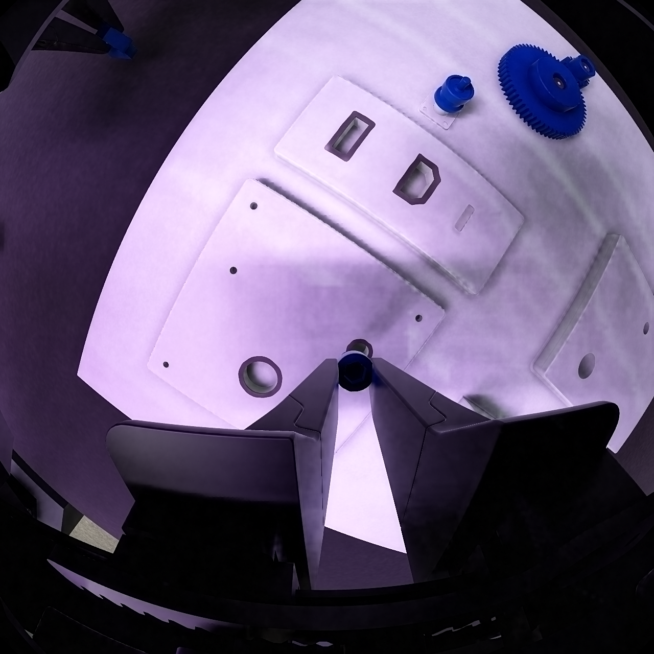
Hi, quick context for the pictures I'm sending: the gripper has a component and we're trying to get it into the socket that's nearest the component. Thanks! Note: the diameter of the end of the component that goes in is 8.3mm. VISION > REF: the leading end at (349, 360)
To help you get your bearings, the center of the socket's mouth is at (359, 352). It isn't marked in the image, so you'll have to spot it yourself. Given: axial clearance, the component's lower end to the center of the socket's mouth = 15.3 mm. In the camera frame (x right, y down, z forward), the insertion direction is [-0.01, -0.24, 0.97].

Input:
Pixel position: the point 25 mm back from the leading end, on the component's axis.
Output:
(354, 371)
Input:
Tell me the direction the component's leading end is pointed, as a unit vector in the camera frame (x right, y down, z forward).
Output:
[0.00, -0.03, 1.00]
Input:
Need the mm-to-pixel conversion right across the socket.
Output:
2.2
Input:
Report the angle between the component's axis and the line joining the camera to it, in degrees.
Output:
9°
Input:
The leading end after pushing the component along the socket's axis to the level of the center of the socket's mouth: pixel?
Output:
(346, 349)
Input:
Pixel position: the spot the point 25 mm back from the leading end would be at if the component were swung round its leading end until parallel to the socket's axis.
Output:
(354, 386)
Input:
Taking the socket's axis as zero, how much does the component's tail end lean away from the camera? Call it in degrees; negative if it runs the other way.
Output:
-12
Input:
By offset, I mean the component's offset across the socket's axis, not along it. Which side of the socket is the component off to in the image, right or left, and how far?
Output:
Left, 5 mm
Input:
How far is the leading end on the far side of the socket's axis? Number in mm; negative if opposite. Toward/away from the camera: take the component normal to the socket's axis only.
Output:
-3
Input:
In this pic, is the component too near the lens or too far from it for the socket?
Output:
Too near
